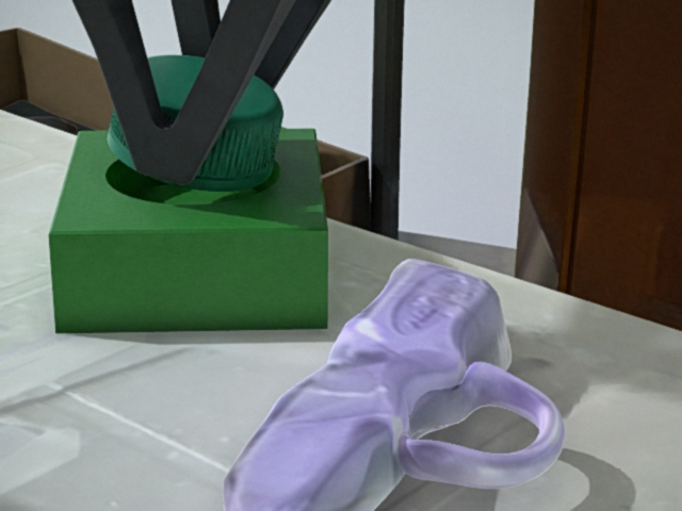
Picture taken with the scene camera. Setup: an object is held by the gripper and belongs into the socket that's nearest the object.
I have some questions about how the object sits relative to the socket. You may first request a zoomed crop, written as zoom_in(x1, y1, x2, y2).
zoom_in(10, 0, 380, 370)
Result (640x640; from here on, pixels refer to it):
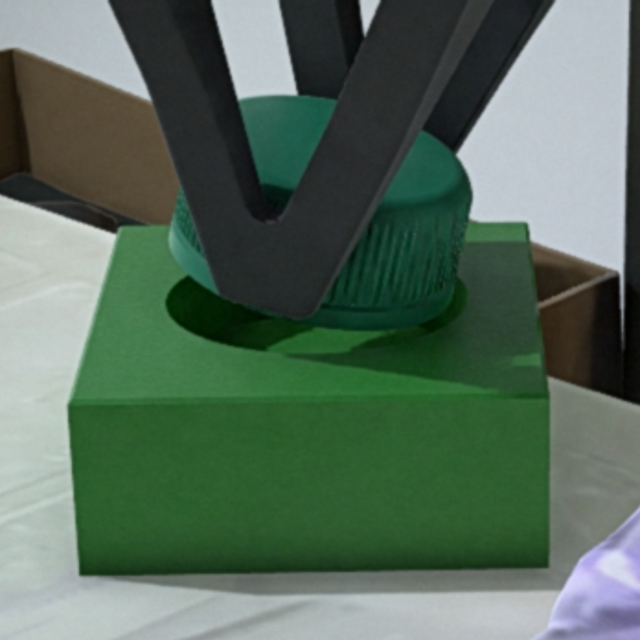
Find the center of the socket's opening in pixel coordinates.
(317, 297)
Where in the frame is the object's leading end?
(312, 263)
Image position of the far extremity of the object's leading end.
(312, 206)
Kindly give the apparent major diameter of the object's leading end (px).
289
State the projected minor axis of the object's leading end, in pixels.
118
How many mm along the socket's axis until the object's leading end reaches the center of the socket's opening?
5 mm
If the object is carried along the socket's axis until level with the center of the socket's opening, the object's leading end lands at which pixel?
(313, 296)
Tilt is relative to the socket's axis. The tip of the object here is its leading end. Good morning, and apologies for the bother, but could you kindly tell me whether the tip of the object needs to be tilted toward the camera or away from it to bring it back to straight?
Toward
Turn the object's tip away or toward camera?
toward
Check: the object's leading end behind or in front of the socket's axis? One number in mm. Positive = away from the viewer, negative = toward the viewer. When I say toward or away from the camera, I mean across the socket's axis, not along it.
0
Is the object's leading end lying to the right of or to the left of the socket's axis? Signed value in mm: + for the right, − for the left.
-1
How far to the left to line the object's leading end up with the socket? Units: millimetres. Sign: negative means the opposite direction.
-1
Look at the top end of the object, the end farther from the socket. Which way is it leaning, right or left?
Right
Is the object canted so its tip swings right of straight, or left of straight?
Left
